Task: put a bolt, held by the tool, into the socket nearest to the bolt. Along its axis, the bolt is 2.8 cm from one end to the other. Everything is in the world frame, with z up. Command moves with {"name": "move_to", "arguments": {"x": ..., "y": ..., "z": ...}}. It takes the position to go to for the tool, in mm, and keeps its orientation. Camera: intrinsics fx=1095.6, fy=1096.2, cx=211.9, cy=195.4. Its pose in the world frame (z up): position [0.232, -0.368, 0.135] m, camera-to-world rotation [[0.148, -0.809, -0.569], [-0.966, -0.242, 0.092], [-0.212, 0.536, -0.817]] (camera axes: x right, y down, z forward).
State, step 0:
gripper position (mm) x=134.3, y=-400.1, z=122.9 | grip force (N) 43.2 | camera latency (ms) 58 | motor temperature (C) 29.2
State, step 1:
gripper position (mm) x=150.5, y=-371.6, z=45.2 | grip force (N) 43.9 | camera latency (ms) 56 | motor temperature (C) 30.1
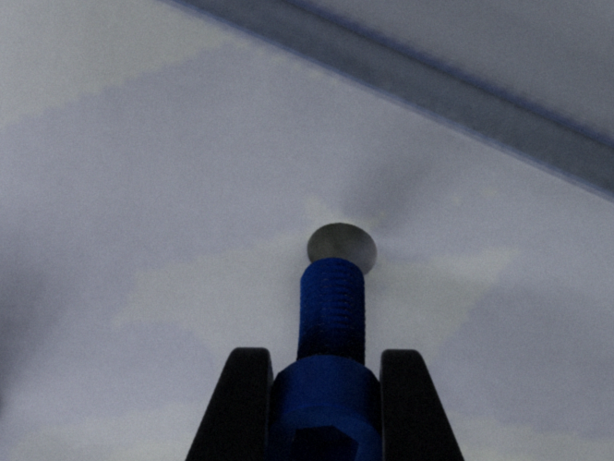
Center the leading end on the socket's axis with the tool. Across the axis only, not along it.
{"name": "move_to", "arguments": {"x": 149.9, "y": -372.1, "z": 45.2}}
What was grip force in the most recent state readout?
43.9 N
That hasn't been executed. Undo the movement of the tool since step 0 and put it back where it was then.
{"name": "move_to", "arguments": {"x": 134.3, "y": -400.1, "z": 122.9}}
